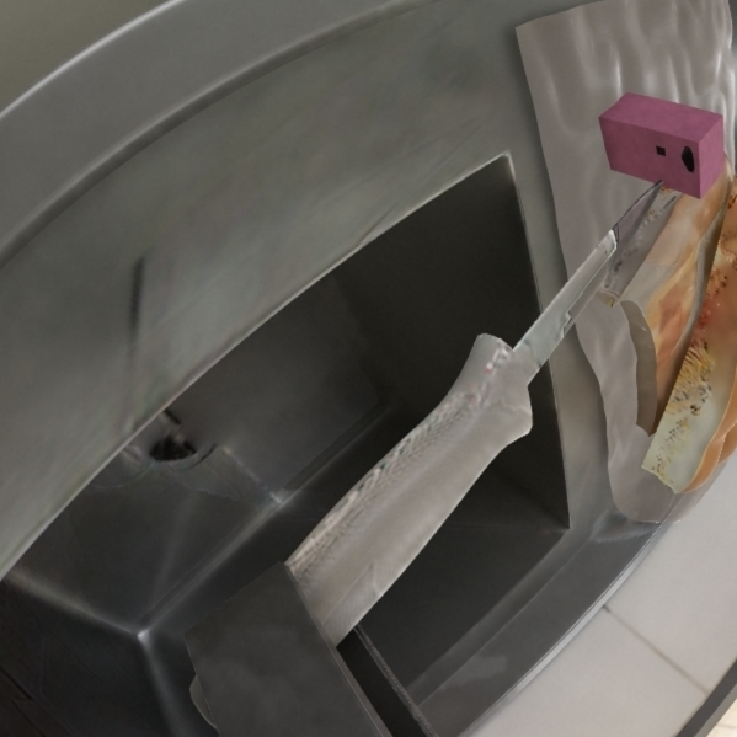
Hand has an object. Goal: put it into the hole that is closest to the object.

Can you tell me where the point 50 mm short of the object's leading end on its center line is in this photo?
[621, 230]
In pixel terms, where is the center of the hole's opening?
[687, 159]
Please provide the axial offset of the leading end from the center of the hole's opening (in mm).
30.0 mm
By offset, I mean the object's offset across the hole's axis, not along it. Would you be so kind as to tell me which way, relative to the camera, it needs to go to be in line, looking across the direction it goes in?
Away from the camera
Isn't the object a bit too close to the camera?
Yes
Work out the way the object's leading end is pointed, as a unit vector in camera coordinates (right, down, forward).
[0.62, -0.71, 0.32]
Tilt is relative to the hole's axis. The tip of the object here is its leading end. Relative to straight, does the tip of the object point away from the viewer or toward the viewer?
away
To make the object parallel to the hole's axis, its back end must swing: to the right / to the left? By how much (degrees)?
left, 1.3 deg
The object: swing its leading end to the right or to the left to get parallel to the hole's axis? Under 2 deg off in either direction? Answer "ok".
ok
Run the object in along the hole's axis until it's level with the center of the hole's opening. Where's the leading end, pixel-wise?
[688, 152]
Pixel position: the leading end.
[661, 182]
